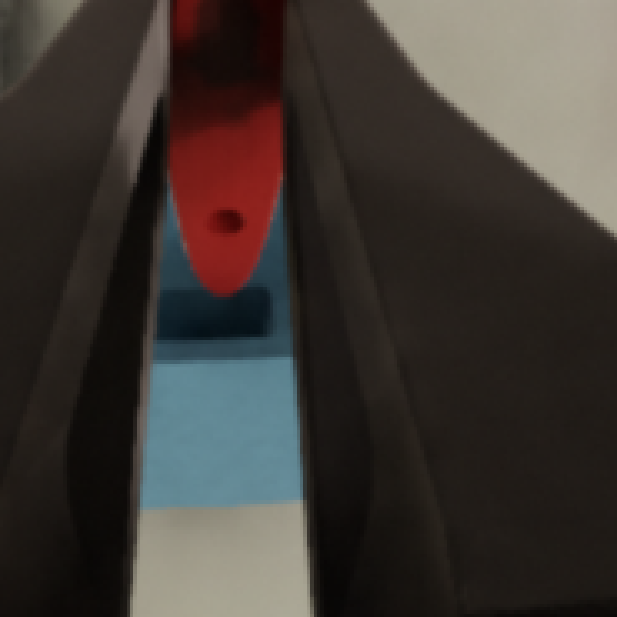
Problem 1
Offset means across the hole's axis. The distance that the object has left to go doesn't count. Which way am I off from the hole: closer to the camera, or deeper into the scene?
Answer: Deeper into the scene.

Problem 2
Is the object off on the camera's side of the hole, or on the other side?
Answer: the other side

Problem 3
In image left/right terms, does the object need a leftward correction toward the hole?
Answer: Yes

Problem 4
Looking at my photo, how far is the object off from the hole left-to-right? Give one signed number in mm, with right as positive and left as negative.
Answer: +1.6 mm

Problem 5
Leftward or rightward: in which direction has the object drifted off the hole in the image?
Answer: Rightward
